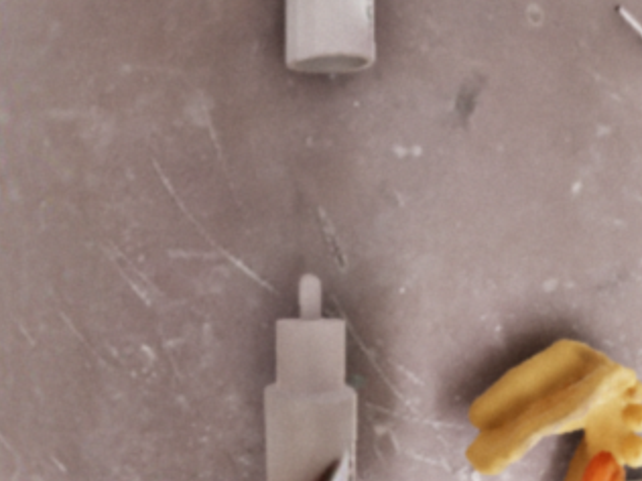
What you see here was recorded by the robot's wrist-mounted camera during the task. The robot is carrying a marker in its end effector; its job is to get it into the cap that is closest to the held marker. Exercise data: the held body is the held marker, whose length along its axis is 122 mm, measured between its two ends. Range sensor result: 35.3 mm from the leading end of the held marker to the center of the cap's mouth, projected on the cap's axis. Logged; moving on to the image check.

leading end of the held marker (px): (309, 273)
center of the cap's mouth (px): (330, 63)
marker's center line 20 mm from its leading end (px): (310, 396)
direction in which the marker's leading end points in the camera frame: [-0.01, -1.00, -0.03]
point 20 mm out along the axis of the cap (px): (330, 177)
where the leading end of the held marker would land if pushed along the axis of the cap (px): (309, 53)
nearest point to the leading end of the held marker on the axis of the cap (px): (329, 265)

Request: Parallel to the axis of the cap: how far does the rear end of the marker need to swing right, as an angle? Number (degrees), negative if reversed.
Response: -1

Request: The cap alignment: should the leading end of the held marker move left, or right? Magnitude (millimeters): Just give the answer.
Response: 3.3 mm right

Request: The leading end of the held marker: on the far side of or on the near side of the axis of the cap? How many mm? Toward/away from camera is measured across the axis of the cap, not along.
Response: 7.3 mm to the near side

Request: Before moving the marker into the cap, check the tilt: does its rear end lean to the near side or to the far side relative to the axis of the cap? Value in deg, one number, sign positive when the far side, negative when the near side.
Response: -13
